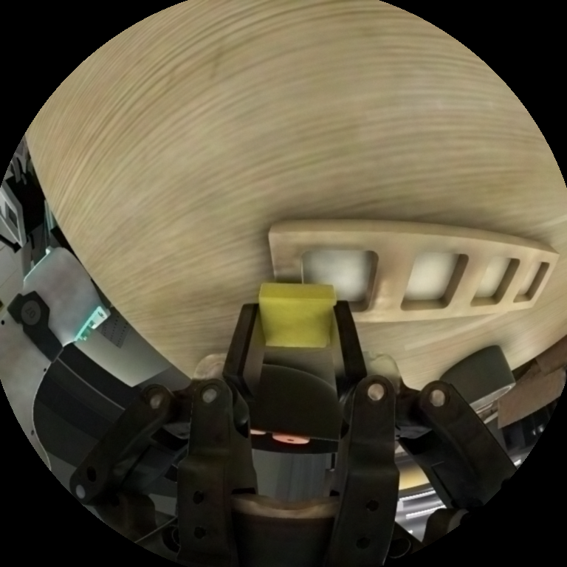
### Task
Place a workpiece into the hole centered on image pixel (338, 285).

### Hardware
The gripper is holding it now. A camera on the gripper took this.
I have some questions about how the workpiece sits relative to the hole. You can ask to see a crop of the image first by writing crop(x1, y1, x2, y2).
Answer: crop(180, 170, 420, 410)
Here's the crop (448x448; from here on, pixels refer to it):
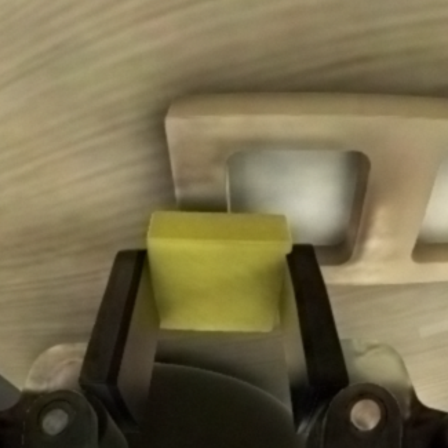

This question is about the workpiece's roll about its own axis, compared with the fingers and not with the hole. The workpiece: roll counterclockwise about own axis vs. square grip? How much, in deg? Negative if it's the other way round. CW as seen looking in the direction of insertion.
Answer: -6

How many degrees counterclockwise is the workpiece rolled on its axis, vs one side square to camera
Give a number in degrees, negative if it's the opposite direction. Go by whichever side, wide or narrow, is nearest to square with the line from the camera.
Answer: -2

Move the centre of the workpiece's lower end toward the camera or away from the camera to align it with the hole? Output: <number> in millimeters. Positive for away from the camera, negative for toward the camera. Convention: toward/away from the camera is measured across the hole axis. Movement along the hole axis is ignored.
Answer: -8.7

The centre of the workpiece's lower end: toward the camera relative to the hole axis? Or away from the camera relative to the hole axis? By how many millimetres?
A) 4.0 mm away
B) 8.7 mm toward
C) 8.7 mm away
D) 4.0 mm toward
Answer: C

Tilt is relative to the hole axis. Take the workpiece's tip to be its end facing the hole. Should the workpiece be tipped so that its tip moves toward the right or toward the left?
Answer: Its tip should move toward the right.

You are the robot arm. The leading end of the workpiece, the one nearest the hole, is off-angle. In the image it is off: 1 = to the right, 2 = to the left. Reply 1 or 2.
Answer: 2

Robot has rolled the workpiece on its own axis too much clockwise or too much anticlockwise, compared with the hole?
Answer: clockwise

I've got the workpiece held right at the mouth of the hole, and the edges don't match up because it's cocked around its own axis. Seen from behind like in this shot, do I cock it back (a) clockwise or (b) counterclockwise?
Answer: b

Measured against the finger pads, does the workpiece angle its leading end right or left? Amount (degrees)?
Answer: 0°
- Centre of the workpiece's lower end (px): [217, 260]
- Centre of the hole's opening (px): [295, 215]
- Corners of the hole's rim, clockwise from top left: [223, 151], [373, 151], [349, 266], [230, 266]
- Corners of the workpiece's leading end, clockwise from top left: [152, 208], [287, 212], [269, 301], [160, 298]
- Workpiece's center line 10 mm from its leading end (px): [217, 290]
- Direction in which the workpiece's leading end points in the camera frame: [0.05, -0.60, 0.80]
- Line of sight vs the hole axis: 39°
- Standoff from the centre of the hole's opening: 6.6 mm
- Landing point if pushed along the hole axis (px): [219, 242]
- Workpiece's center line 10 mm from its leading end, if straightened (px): [214, 291]
